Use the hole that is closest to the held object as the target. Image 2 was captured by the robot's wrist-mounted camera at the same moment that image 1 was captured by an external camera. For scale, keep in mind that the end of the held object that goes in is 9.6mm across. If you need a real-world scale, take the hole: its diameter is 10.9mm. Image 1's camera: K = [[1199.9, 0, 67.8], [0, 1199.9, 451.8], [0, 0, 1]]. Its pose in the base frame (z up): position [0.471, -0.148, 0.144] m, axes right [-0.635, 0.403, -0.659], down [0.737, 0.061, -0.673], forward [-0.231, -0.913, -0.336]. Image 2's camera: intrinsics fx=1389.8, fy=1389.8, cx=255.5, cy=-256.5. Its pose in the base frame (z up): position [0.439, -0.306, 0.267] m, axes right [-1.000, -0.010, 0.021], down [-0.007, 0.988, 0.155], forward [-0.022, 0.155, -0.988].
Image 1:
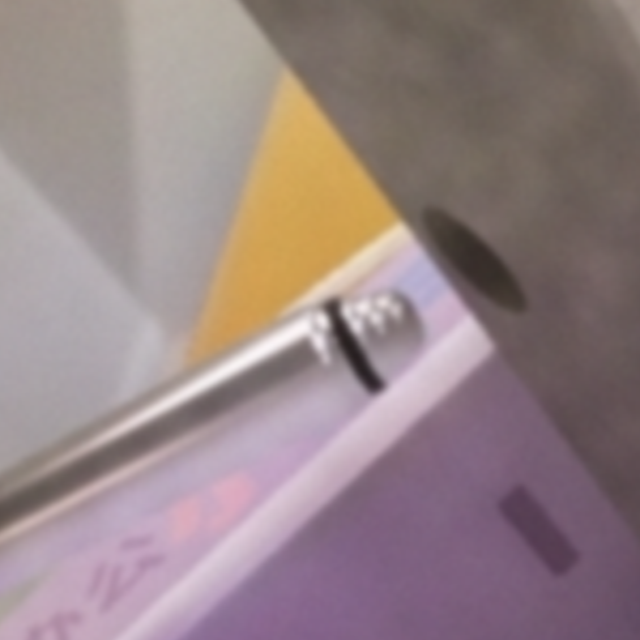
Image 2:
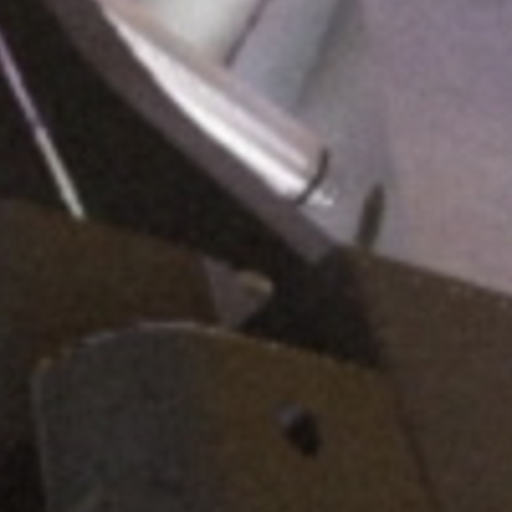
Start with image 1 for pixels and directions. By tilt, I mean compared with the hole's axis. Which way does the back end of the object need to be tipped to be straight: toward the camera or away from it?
The back end needs to be tipped toward the camera.
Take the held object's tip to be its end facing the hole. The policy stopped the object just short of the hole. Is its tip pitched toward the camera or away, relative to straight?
Its tip is pitched toward the camera.
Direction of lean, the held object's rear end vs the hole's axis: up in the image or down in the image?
up
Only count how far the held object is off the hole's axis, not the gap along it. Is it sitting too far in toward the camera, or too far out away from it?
Too far out away from it
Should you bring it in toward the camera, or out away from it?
In toward the camera
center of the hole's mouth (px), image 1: (473, 260)
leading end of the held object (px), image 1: (416, 312)
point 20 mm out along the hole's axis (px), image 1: (276, 439)
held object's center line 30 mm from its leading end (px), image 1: (97, 482)
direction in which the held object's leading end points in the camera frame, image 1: [0.82, -0.45, -0.35]
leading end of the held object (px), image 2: (334, 196)
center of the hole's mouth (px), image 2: (368, 225)
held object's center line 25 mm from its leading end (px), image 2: (181, 88)
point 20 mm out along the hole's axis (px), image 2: (219, 177)
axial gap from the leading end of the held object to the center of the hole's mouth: 5.3 mm
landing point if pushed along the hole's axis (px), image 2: (373, 209)
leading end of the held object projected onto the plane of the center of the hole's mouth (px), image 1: (467, 265)
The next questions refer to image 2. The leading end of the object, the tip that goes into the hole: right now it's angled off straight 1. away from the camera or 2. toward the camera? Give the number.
1
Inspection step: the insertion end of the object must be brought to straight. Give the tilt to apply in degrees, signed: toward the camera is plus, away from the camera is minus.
15°
